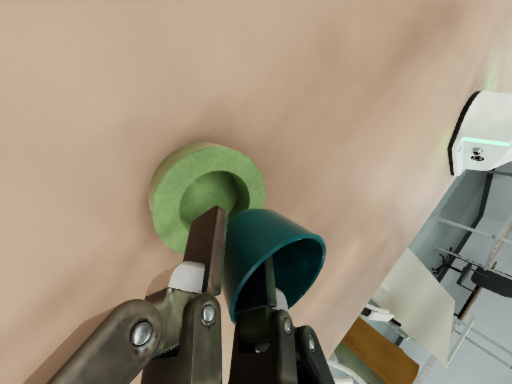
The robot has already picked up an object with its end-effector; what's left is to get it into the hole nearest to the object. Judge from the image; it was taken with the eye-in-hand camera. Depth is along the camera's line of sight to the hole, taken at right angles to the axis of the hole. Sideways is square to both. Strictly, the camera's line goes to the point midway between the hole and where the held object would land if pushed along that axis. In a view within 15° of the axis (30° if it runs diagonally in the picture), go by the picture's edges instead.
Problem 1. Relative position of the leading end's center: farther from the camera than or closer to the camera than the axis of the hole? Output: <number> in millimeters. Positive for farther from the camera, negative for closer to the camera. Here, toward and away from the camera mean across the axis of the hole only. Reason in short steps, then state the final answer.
Leading end at (245, 234), hole at (217, 206)
Gap along the axis ≈ 34.1 mm
Pushed straight in, it lands at (226, 215)
Its miss has a component of 12.7 px farther from the camera
Scale that way ≈ 1.0 px/mm
Offset = 12.7 / 1.0 = 12.7 mm
=> 12.7
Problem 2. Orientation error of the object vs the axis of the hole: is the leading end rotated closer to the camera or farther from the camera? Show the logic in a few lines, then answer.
Leading end at (245, 234)
30 mm back along its center line: (269, 264)
If it were straight, that would be at (269, 259)
The difference has a component of 3.6 px farther from the camera
At about 1.06 px/mm, that's 3.6 / 1.06 = 3.4 mm
Its back end leans asin(3.4 / 30) = 7° that way, so its leading end points closer to the camera
=> Closer
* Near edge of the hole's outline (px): (193, 180)
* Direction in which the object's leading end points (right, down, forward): [-0.52, -0.43, 0.74]
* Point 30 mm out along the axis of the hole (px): (233, 222)
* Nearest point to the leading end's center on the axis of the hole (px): (235, 225)
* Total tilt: 8°
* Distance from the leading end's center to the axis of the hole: 12.7 mm
